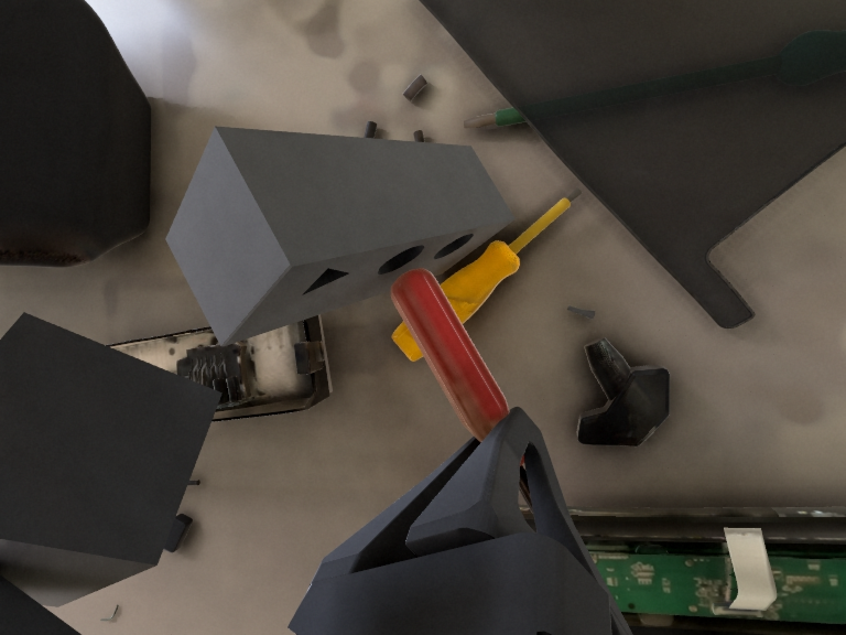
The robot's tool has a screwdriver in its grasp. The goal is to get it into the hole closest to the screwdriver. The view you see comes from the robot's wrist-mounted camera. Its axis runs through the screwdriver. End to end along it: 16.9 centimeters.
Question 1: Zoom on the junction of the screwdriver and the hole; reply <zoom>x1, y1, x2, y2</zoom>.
<zoom>310, 170, 530, 390</zoom>
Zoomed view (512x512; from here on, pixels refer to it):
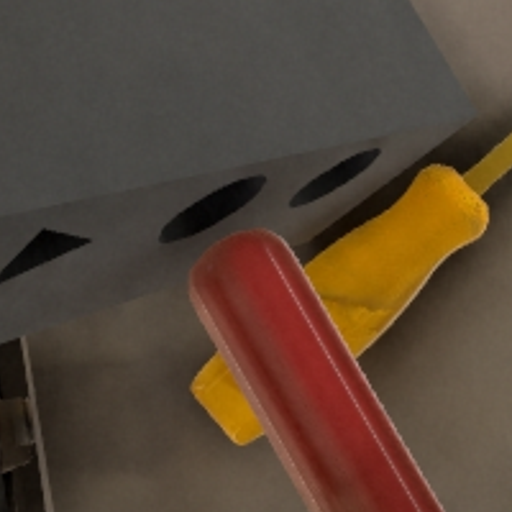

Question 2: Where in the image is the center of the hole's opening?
(212, 209)

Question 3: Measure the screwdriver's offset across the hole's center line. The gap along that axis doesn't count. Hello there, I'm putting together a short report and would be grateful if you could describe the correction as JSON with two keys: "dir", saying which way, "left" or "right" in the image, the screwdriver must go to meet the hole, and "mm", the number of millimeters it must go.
{"dir": "right", "mm": 1.2}

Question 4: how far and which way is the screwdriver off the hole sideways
1.2 mm left

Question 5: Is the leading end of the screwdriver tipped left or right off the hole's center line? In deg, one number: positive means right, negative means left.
0

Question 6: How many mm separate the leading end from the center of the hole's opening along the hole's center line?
3.7 mm

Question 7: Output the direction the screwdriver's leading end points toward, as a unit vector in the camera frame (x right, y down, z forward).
[-0.50, -0.86, 0.10]

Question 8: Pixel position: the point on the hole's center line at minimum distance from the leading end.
(224, 230)

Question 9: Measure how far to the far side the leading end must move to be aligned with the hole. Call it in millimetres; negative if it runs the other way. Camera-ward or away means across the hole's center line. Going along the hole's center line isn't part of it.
-6.3

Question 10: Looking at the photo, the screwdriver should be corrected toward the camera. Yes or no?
Yes

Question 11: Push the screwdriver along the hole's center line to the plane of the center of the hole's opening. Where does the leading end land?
(210, 221)

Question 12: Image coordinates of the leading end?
(221, 241)

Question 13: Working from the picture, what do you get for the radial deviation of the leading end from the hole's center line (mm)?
6.4 mm
